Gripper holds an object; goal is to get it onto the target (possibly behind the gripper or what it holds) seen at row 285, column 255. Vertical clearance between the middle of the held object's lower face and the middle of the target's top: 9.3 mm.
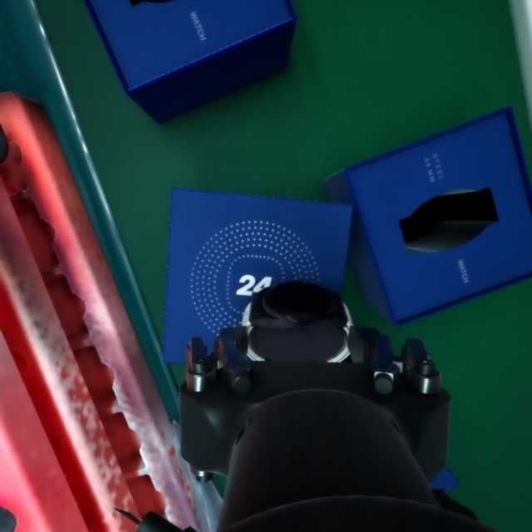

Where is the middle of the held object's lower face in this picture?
(296, 284)

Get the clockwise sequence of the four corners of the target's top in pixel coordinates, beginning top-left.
(170, 186), (354, 204), (332, 376), (161, 363)

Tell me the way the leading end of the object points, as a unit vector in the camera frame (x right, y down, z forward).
[0.03, -0.48, 0.88]

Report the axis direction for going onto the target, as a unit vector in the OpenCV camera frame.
[-0.03, -0.14, 0.99]

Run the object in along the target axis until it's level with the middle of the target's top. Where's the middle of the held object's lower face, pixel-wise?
(294, 281)

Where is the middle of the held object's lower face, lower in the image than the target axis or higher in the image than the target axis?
Higher

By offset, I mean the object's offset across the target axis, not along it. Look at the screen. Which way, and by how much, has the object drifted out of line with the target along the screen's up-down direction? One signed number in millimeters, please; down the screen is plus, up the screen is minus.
-3.0 mm

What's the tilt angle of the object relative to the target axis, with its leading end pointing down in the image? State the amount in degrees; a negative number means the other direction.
-20

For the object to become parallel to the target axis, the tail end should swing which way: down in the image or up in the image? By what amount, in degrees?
20 degrees up

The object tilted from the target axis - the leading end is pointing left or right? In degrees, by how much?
4 degrees right

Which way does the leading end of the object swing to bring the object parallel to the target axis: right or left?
Left

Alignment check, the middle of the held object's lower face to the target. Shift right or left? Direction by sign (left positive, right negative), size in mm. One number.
27.7

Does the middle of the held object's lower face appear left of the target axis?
No
